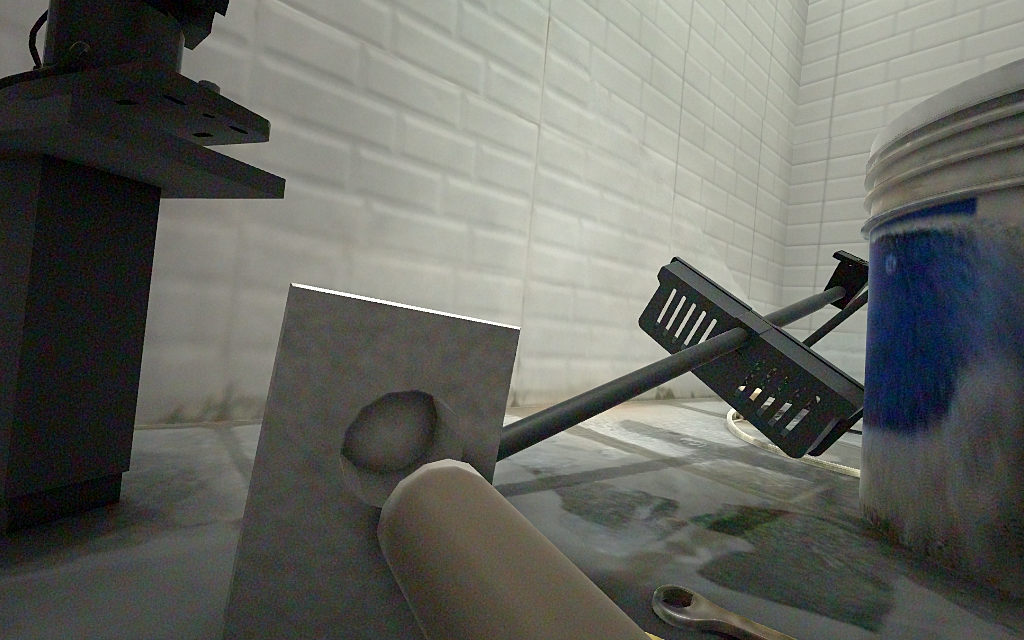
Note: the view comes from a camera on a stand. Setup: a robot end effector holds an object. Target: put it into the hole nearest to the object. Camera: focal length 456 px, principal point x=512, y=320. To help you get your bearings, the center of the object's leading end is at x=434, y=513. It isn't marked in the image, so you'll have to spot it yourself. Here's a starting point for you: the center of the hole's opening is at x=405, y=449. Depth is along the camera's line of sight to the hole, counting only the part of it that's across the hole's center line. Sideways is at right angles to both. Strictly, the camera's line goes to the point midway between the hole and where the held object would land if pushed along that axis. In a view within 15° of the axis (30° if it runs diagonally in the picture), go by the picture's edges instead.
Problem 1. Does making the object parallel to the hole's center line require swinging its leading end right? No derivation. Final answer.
Yes
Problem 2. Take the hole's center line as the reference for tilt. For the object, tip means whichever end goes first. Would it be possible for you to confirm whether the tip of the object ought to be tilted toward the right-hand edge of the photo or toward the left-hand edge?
It ought to be tilted toward the right-hand edge.
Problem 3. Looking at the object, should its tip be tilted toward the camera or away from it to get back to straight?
away
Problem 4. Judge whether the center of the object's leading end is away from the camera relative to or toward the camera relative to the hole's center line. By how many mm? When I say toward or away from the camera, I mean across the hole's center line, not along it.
Away, 15 mm
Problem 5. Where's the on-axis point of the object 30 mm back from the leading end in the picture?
x=509, y=606
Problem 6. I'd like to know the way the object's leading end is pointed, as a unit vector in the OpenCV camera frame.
[-0.57, -0.19, 0.80]
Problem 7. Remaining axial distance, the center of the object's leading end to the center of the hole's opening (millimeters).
3 mm
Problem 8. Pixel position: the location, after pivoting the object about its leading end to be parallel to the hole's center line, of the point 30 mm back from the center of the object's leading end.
x=480, y=592
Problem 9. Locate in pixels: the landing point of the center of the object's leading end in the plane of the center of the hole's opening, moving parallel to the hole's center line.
x=430, y=507
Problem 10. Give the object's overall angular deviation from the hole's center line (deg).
14°
